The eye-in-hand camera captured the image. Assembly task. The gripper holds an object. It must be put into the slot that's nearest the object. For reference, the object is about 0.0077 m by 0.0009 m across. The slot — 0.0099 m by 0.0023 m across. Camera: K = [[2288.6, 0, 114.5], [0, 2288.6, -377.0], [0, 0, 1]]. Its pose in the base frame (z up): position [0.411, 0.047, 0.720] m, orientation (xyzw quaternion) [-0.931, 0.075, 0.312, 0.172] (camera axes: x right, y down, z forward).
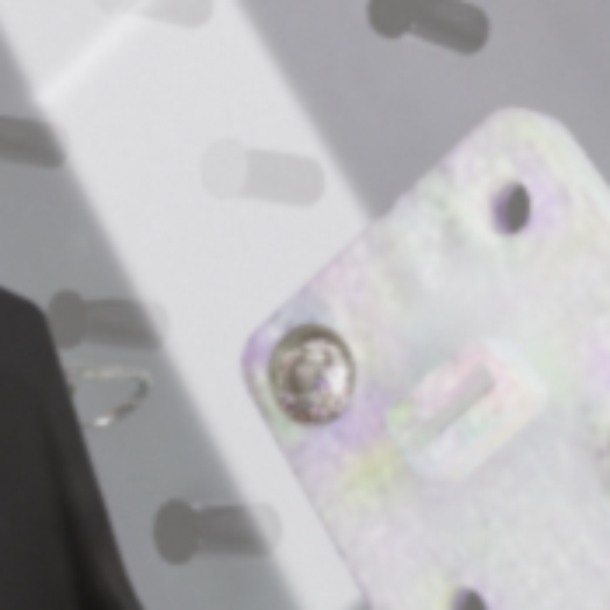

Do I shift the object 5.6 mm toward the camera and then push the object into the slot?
No. Tilt the object's rear end 6 degrees toward the camera, pivoting on its leading end. Then make that move, and push it straight in.

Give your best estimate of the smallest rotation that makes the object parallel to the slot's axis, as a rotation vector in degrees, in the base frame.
[1, 6, 0]

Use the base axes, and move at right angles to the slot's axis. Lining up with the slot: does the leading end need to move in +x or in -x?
+x

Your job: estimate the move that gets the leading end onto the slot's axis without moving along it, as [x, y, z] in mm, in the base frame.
[5.6, -0.1, 0.0]
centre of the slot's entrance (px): (448, 407)
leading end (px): (140, 401)
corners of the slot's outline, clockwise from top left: (402, 430), (480, 362), (495, 384), (416, 453)
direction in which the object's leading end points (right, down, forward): [0.68, 0.26, 0.68]
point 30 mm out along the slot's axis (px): (255, 400)
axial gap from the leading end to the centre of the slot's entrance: 37.3 mm
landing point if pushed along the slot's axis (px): (392, 409)
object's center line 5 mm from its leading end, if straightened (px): (100, 399)
